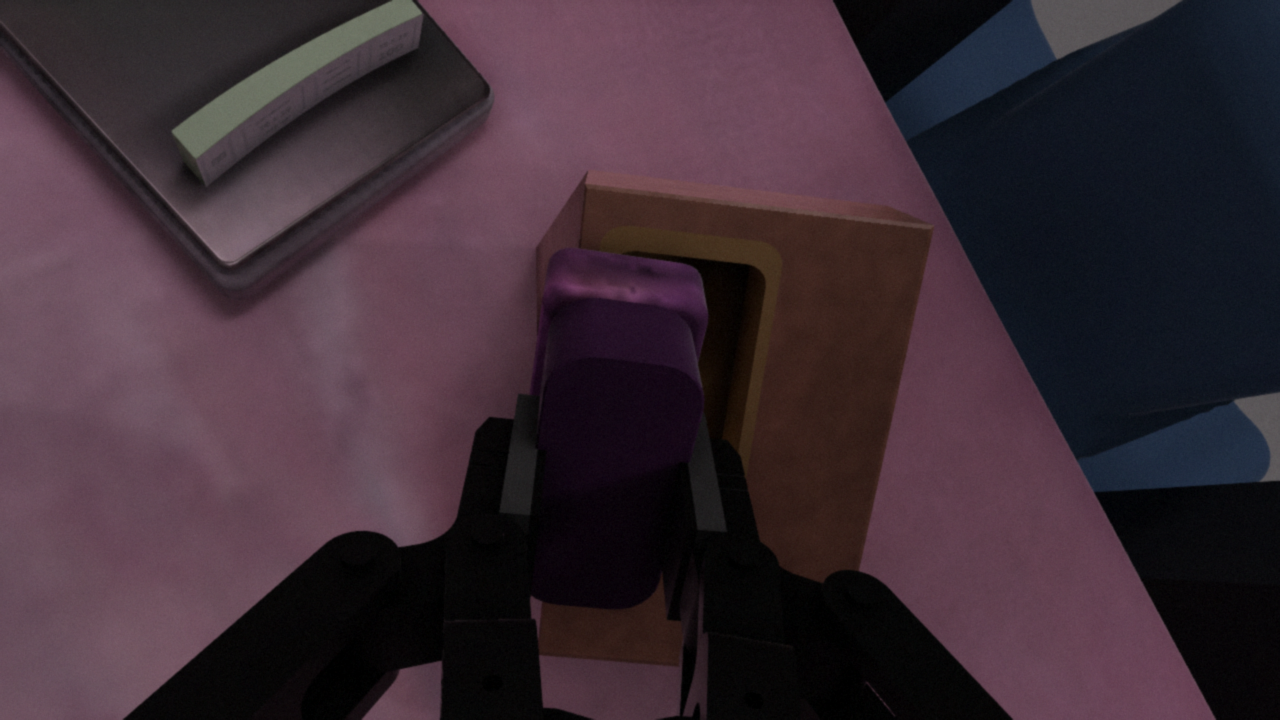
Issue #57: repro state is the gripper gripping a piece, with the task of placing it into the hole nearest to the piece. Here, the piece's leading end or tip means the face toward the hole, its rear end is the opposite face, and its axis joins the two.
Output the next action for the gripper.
Tilt the piece's rear end 14.4° toward the viewer, pivoting on its leading end. Roll it 2.4° anticlockwise, as seen from its rear end. Move the piece 14.9 mm to the right and 8.7 mm away from the viewer. Then guide it straight in.
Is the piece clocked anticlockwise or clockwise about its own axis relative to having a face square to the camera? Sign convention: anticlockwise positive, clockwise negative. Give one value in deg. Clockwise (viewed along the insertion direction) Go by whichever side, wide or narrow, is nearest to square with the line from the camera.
-10.0
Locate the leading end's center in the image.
(605, 379)
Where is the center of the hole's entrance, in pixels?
(672, 395)
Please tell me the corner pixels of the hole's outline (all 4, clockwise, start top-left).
(612, 248), (769, 266), (725, 527), (582, 513)
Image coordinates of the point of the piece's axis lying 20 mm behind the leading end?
(606, 432)
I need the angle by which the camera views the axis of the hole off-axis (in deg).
19.8
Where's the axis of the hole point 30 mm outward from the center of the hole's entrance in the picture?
(682, 443)
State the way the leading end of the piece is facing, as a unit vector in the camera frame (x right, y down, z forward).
[-0.05, -0.52, 0.85]
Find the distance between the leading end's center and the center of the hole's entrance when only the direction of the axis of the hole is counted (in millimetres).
9.2
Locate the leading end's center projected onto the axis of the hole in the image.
(674, 408)
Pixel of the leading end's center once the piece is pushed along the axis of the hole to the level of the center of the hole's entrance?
(605, 366)
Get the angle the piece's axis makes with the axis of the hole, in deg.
14.4
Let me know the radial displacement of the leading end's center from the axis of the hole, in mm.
17.2
